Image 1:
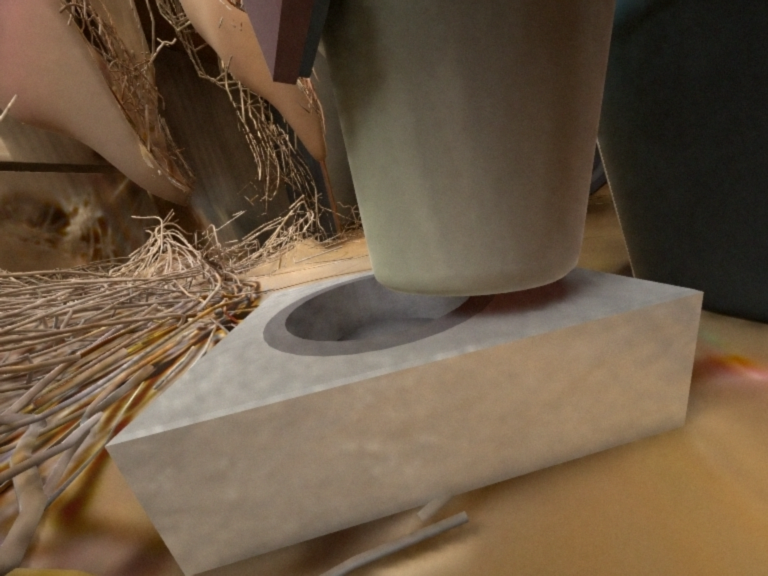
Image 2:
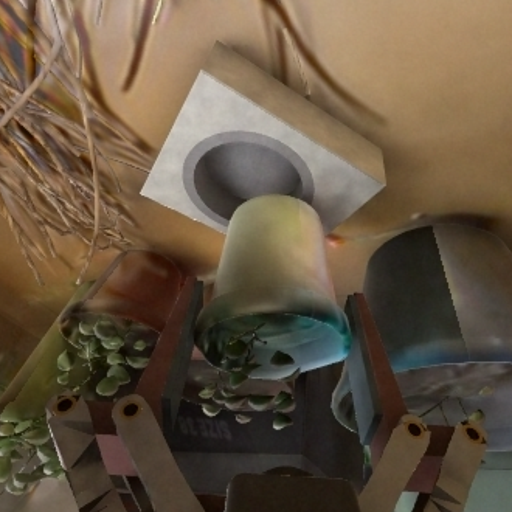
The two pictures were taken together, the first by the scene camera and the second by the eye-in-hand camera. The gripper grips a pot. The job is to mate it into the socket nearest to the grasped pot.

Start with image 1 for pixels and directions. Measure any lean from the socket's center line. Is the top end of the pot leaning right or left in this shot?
Right.

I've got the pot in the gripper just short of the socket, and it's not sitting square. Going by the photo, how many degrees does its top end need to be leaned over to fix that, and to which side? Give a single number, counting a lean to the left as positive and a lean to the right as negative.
4°

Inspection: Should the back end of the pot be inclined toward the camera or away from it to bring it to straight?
The back end should be inclined 3° toward the camera.

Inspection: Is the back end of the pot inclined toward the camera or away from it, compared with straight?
The back end is inclined 3° away from the camera.

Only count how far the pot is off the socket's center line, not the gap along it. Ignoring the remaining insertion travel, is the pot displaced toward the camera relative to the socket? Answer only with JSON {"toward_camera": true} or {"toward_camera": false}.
{"toward_camera": true}

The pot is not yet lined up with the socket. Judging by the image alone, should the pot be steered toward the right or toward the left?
Toward the left

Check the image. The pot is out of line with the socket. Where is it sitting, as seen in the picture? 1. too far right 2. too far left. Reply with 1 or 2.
1
